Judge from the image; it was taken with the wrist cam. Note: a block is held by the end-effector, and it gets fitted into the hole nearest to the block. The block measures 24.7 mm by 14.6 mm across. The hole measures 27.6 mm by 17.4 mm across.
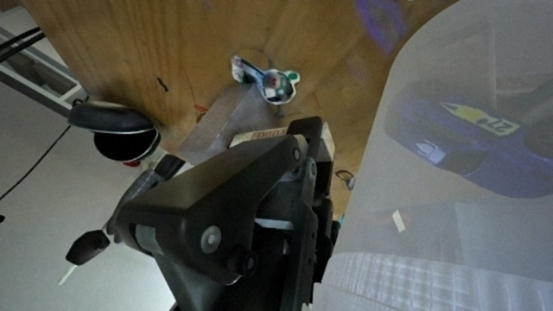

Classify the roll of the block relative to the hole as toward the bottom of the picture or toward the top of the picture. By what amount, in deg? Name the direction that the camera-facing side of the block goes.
up, 1 deg
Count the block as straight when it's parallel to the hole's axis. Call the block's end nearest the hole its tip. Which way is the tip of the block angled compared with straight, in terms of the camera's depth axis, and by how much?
Toward the camera, 4°
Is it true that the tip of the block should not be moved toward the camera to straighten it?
Yes
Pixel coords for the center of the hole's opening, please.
(241,150)
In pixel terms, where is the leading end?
(240,150)
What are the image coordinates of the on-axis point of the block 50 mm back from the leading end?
(294,145)
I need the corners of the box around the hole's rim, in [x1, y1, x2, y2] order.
[226, 131, 253, 167]
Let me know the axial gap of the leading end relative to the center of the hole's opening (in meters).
0.0016 m
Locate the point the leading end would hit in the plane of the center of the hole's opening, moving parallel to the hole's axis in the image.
(239,150)
